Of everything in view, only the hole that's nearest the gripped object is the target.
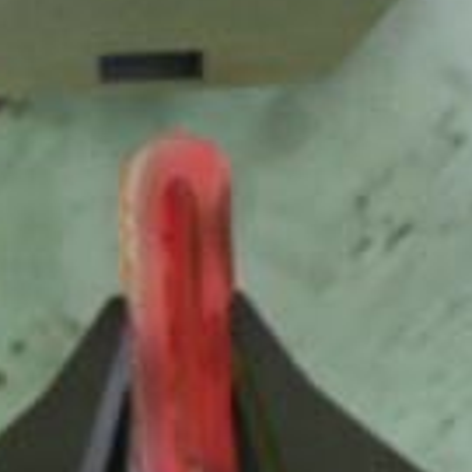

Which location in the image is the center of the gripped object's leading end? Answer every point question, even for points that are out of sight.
(169, 136)
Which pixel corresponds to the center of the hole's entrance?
(148, 68)
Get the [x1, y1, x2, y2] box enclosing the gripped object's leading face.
[135, 131, 207, 140]
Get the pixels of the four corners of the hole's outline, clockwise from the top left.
(86, 55), (206, 50), (202, 78), (99, 83)
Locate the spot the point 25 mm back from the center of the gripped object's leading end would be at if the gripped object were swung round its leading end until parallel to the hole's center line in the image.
(176, 284)
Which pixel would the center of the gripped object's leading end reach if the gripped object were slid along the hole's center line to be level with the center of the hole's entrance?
(166, 78)
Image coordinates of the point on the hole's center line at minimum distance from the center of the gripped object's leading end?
(151, 129)
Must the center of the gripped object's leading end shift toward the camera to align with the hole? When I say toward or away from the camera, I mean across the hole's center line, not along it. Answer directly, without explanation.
yes
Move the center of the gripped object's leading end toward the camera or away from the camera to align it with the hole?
toward
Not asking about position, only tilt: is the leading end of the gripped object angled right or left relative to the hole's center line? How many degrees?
0°
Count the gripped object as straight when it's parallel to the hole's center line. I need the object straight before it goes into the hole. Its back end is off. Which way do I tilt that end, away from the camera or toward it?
Toward the camera.
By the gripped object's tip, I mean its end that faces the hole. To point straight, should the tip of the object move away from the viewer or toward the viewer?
away
